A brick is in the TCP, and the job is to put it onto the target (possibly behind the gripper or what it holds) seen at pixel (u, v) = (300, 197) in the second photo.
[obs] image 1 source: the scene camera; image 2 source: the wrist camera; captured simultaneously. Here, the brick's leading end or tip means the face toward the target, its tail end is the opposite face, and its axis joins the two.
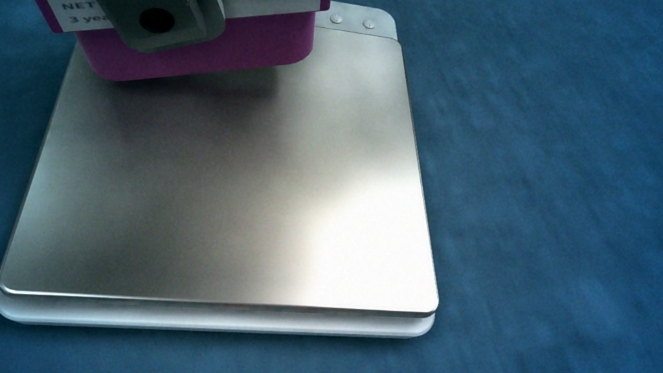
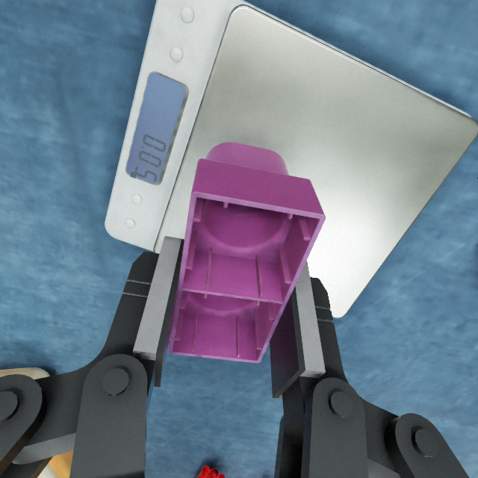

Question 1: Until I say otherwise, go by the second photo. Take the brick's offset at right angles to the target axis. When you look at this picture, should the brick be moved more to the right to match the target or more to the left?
right
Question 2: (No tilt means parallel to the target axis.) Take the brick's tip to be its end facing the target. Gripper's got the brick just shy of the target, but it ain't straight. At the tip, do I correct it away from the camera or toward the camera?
Away
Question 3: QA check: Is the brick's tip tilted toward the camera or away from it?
The tip is tilted 9.6° toward the camera.
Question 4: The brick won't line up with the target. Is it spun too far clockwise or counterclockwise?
It's spun 10.1° too far counterclockwise.
